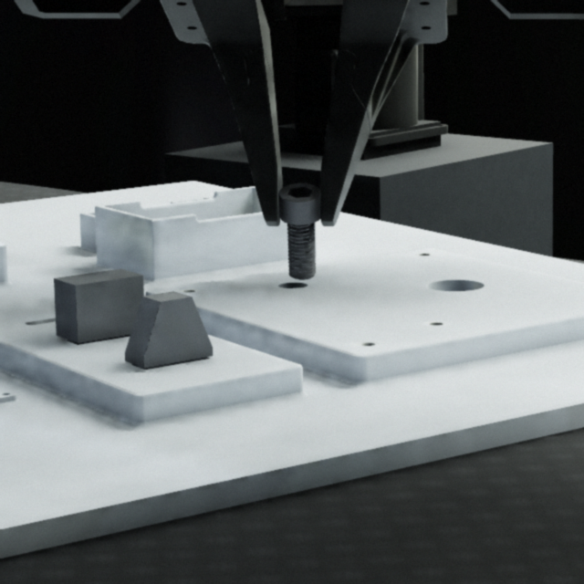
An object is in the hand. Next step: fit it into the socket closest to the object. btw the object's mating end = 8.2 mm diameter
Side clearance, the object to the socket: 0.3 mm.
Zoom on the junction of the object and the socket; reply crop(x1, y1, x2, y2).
crop(250, 180, 390, 320)
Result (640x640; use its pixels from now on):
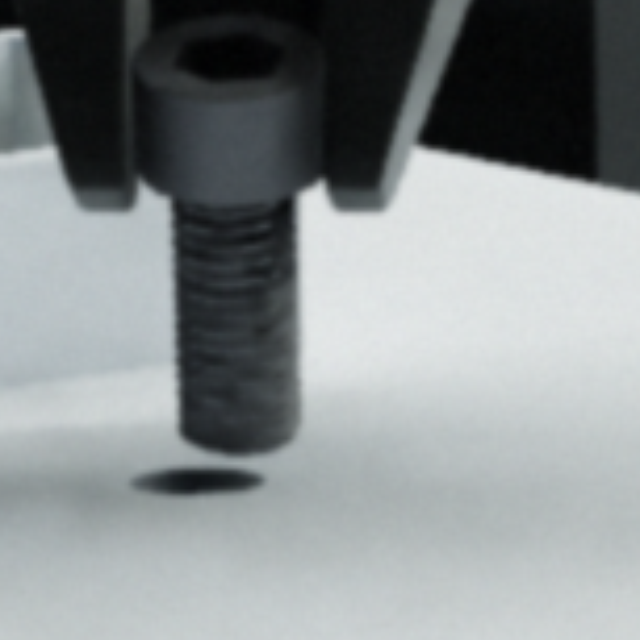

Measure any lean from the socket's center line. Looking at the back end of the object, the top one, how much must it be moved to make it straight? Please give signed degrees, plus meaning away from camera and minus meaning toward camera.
+18°

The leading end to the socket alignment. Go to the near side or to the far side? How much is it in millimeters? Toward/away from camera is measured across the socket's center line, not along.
2.0 mm to the near side

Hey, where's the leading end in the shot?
[240, 430]

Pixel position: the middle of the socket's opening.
[196, 480]

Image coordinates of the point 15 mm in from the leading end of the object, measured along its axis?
[234, 231]

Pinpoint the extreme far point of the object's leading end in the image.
[239, 399]

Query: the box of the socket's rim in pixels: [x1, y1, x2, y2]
[130, 466, 263, 493]

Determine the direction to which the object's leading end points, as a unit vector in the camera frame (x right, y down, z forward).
[0.03, 0.87, 0.49]

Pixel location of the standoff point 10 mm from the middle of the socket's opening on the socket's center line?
[193, 333]

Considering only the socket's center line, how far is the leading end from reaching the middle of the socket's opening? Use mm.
2.9 mm

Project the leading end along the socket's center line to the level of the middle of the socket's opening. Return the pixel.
[240, 473]

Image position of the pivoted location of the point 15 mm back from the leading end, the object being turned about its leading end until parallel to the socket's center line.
[235, 209]
